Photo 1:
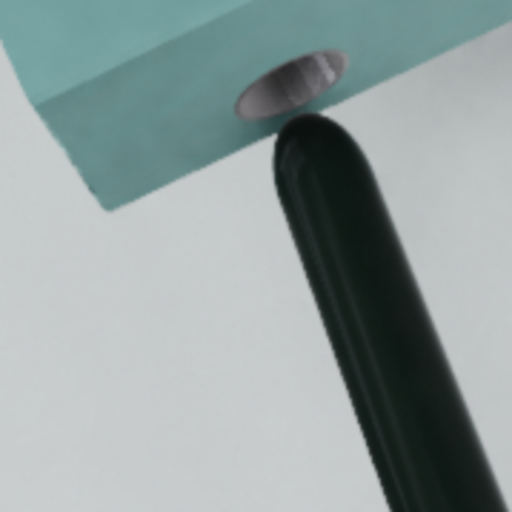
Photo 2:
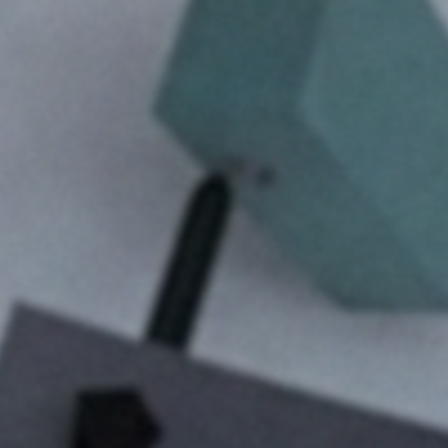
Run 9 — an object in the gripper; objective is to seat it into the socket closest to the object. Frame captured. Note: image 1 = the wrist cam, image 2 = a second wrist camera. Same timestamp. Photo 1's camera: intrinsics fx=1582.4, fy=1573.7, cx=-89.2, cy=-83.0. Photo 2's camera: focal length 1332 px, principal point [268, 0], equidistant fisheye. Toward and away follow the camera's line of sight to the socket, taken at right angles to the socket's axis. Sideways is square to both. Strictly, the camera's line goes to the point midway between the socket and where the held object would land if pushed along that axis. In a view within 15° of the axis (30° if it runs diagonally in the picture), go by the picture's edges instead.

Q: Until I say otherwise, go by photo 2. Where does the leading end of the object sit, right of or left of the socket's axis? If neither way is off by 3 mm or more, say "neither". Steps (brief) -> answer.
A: Leading end at [219, 175], socket at [248, 172]
Gap along the axis ≈ 0.6 mm
Pushed straight in, it lands at [220, 171]
Its miss has a component of 26.6 px left
Scale that way ≈ 6.26 px/mm
Offset = 26.6 / 6.26 = 4.2 mm
Final answer: left

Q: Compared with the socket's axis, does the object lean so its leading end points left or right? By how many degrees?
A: 1 degree right

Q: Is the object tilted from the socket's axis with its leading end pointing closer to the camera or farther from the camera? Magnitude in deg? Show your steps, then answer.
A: If it were straight, the object would be seen about 65° from end-on
It's seen about 56° from end-on
Its tail end leans 65 - 56 = 9° closer to the camera, so its leading end points farther from the camera
Final answer: 9 degrees farther

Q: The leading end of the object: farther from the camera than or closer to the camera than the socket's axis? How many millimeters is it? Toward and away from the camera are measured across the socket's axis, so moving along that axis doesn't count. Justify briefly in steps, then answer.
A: Photo 2: leading end at [219, 175], socket at [248, 172]
Photo 1: leading end at [299, 116], socket at [291, 85]
Let g be the gap along the axis, d the offset away from photo 2's camera, and s the offset to the right in photo 2
s ≈ -4.2 mm
In photo 2 it looks 1.7 mm out along the axis: 0.9 g + 0.43 d = 1.7
In photo 1 it looks -0.7 mm across the axis (right is positive): 0.76 d + 0.64 s = -0.7
Solving: g = 0.6 mm, d = 2.6 mm
Final answer: 2.6 mm farther
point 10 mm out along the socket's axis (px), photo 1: [355, 197]
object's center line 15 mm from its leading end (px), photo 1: [366, 291]
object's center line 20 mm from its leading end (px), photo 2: [186, 278]
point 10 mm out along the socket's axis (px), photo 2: [232, 227]
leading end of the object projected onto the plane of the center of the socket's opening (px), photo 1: [295, 109]

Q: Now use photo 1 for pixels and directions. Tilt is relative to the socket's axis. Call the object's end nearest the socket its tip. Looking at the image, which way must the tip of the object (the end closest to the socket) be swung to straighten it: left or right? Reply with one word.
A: left

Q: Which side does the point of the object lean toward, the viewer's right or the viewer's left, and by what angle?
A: The viewer's right, 8°
